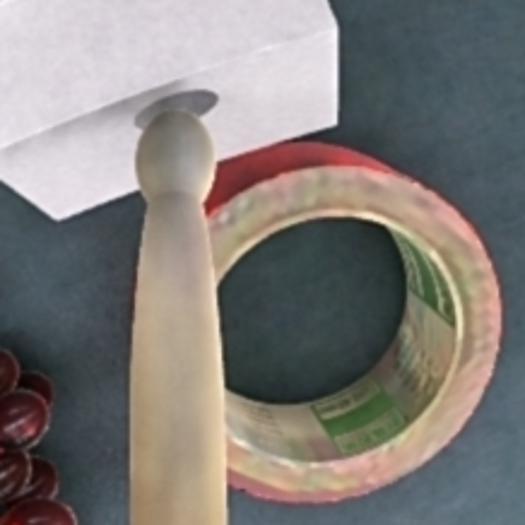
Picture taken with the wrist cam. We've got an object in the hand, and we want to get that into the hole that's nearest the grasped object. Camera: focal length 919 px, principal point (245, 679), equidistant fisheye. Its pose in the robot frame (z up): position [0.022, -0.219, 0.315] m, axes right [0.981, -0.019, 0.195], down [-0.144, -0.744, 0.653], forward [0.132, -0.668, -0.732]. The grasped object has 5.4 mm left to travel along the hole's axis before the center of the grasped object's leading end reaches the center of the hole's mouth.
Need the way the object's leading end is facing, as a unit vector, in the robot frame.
[0.12, 0.76, -0.63]

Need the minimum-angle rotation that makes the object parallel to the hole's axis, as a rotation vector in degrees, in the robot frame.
[9, 11, 15]

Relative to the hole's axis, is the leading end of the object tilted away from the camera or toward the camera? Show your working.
If it were straight, the object would be seen about 68° from end-on
It's seen about 56° from end-on
Its back end leans 68 - 56 = 12° toward the camera, so its leading end points away from the camera
Answer: Away

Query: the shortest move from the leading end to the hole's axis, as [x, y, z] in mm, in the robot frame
[2.9, -5.8, -10.8]

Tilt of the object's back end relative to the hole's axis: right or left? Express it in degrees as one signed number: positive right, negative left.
-16

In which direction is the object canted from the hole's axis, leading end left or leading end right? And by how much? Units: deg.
Right, 16°

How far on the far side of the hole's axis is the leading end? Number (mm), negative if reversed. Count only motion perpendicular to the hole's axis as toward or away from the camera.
-12.6

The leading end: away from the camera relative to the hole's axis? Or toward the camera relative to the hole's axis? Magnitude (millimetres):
Toward, 12.6 mm
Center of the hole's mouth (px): (176, 110)
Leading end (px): (175, 112)
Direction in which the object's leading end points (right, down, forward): [-0.02, -1.00, -0.03]
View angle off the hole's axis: 68°
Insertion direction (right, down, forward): [-0.31, -0.93, -0.22]
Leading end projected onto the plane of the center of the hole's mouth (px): (166, 89)
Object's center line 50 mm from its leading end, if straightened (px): (257, 348)
